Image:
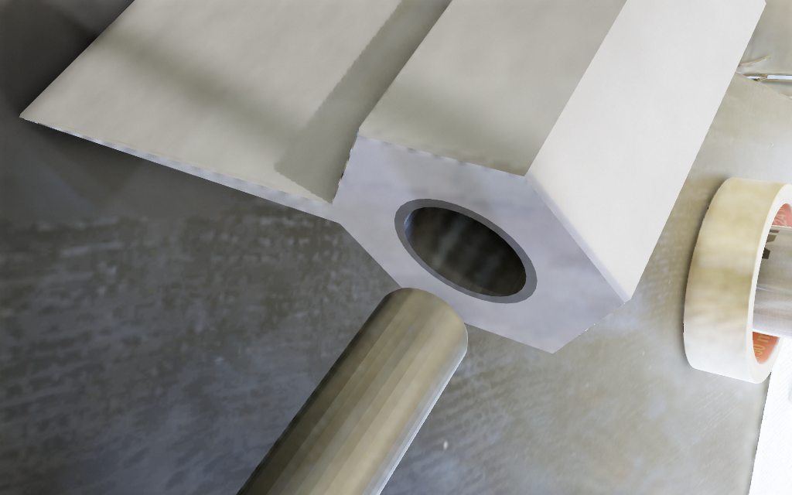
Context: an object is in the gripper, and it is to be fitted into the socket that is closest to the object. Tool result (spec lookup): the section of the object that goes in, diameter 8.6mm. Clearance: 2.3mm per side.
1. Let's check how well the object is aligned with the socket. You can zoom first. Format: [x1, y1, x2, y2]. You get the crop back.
[240, 65, 670, 495]
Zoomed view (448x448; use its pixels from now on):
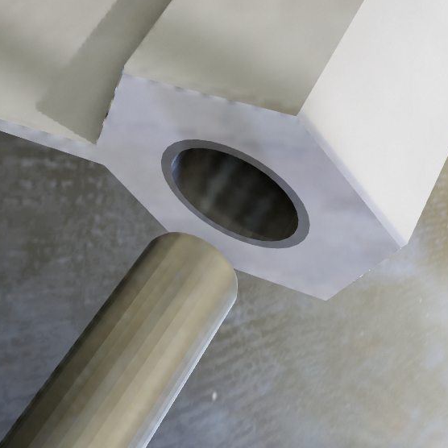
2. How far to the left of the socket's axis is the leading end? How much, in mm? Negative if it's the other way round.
-0.3
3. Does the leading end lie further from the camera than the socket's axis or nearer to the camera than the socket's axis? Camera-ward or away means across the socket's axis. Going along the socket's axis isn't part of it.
nearer
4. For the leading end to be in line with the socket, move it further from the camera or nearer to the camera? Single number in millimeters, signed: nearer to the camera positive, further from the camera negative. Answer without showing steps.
-3.9
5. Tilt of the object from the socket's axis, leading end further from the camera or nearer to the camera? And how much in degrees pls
13.3° further
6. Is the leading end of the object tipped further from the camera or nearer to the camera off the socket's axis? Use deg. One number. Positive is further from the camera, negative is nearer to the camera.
13.3
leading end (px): [195, 266]
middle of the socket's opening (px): [233, 196]
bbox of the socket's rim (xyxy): [171, 148, 298, 241]
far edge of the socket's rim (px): [217, 224]
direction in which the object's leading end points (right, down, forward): [0.47, -0.61, 0.64]
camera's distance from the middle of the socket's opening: 8.2 cm
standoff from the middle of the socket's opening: 9.8 mm
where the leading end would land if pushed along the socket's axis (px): [246, 179]
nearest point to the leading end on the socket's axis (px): [183, 280]
